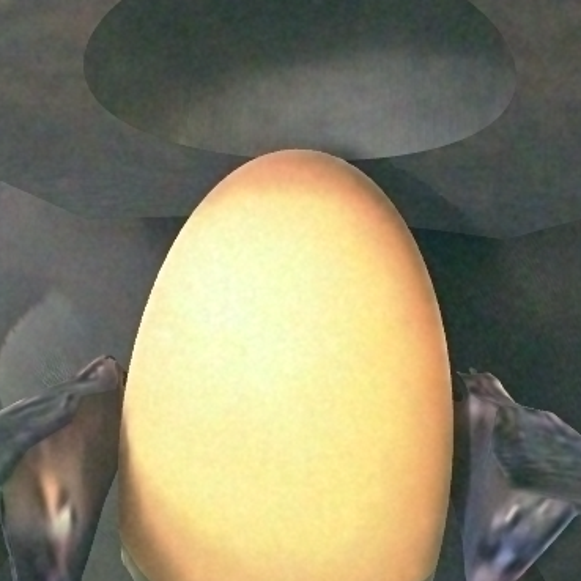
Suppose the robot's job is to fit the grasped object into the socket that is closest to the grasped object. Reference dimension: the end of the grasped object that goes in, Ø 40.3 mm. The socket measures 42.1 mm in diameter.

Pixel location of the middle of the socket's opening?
(299, 94)
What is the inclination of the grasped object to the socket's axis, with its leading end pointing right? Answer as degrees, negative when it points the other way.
1.1
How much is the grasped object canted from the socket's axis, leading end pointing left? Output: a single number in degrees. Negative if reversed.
-1.1
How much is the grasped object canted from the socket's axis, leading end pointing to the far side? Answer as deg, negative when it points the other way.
-2.1
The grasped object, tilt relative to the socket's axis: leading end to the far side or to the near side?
near side
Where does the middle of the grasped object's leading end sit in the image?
(303, 154)
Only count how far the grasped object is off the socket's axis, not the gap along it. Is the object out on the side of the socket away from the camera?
Yes
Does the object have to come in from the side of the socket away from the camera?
Yes
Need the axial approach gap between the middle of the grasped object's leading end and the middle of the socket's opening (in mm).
2.8 mm
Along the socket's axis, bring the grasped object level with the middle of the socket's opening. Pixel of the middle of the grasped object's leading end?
(303, 134)
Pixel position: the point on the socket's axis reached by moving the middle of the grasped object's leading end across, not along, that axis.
(298, 117)
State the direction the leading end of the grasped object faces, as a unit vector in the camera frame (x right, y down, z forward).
[0.05, -0.98, -0.18]
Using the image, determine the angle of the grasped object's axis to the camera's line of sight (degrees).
71.7°
